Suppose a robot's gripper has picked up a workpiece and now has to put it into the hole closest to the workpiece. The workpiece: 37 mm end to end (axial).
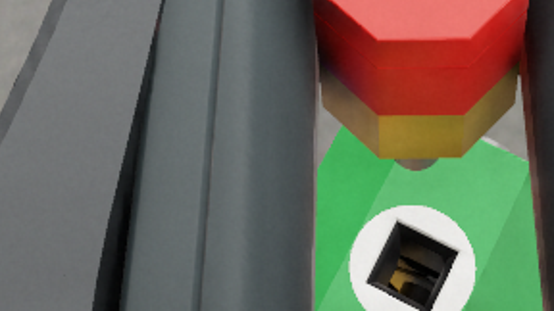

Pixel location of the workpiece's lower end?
[415, 154]
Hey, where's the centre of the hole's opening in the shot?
[412, 266]
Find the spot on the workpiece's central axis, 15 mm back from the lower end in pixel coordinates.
[416, 80]
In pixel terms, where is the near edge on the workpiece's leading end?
[415, 177]
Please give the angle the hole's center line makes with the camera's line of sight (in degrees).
19°
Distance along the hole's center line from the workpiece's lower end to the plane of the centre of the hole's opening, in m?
0.0203 m
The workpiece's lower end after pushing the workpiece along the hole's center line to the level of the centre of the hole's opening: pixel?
[416, 232]
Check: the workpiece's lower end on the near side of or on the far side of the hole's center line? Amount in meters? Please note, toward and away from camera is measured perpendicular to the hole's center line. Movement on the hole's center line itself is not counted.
far side, 0.0035 m
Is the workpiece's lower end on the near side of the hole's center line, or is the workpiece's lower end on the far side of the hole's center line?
far side
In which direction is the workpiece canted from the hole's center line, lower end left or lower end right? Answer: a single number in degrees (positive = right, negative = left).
-1
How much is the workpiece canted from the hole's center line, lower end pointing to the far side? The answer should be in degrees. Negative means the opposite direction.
-1
